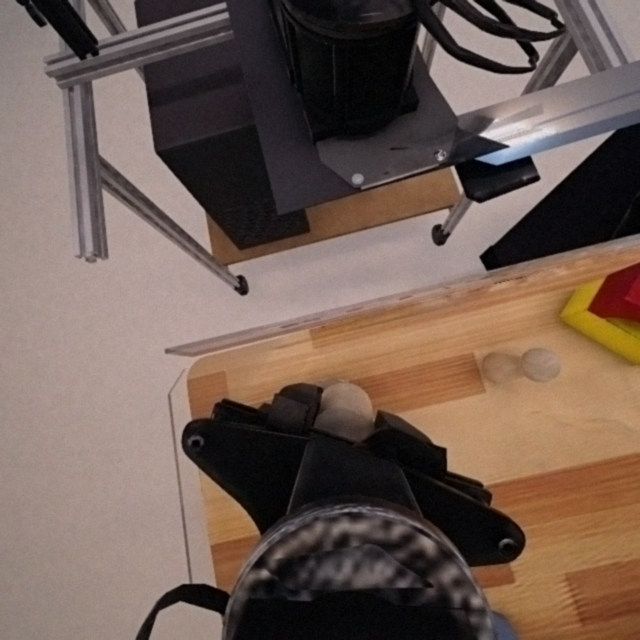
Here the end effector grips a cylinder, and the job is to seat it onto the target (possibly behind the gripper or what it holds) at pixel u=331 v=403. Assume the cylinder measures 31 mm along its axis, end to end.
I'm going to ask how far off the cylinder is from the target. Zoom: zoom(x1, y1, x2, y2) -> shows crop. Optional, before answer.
zoom(280, 330, 410, 460)
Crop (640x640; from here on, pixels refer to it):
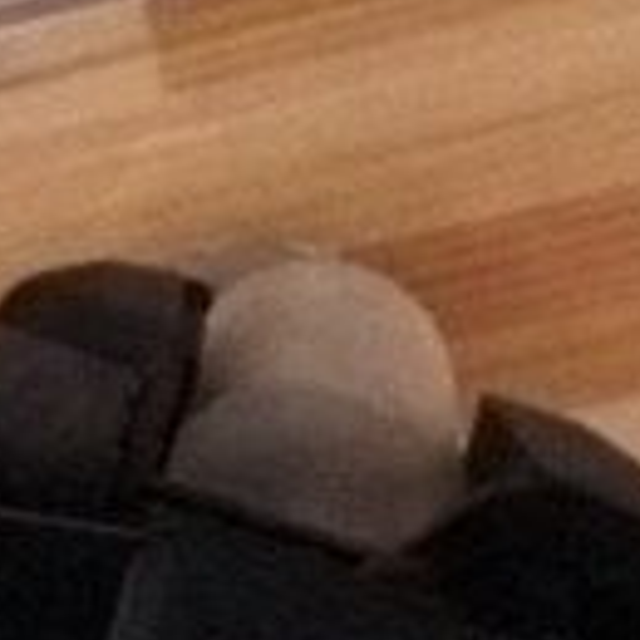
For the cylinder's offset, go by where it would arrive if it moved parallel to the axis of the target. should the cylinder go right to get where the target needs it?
no
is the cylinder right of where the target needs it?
yes
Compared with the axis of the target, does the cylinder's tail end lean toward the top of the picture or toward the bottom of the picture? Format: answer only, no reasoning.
down
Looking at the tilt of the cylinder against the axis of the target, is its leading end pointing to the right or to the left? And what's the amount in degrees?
right, 1.5°
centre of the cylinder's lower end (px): (319, 379)
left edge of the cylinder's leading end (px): (189, 376)
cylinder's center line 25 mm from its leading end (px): (310, 497)
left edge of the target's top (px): (135, 359)
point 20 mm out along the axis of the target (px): (243, 375)
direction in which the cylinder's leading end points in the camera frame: [0.12, -0.17, 0.98]
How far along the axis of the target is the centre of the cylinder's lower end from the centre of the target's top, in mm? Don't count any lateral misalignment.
Unclear from nearly end-on: about 4 to 23 mm. A side view would settle it.
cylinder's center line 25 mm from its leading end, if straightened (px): (315, 402)
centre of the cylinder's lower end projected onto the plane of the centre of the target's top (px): (321, 369)
